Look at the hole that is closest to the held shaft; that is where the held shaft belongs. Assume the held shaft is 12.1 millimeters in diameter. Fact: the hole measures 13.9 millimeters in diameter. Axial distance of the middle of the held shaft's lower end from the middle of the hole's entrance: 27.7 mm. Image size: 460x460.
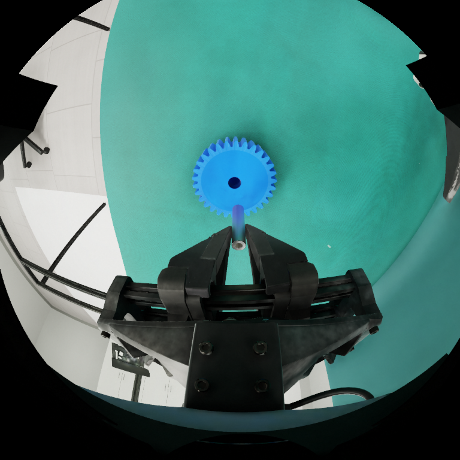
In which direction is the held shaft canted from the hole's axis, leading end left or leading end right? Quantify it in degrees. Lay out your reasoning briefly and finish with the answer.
Leading end at (238, 209)
50 mm back along its center line: (238, 242)
If it were straight, that would be at (239, 240)
The difference has a component of 1.2 px left
At about 1.19 px/mm, that's 1.2 / 1.19 = 1.0 mm
Its tail end leans asin(1.0 / 50) = 1° that way, so its leading end points right
=> 1° right

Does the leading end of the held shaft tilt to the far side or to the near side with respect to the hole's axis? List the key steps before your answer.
Leading end at (238, 209)
50 mm back along its center line: (238, 242)
If it were straight, that would be at (239, 240)
The difference has a component of 2.4 px to the far side
At about 0.89 px/mm, that's 2.4 / 0.89 = 2.7 mm
Its tail end leans asin(2.7 / 50) = 3° that way, so its leading end points to the near side
=> Near side

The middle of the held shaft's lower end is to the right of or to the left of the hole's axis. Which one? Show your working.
Leading end at (238, 209), hole at (234, 183)
Gap along the axis ≈ 27.7 mm
Pushed straight in, it lands at (237, 196)
Its miss has a component of 2.1 px right
Scale that way ≈ 0.86 px/mm
Offset = 2.1 / 0.86 = 2.4 mm
=> Right

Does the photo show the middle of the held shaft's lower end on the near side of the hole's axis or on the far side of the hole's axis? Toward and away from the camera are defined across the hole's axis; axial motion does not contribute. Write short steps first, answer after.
Leading end at (238, 209), hole at (234, 183)
Gap along the axis ≈ 27.7 mm
Pushed straight in, it lands at (237, 196)
Its miss has a component of 14.1 px to the far side
Scale that way ≈ 0.77 px/mm
Offset = 14.1 / 0.77 = 18.3 mm
=> Far side
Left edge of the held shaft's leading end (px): (232, 209)
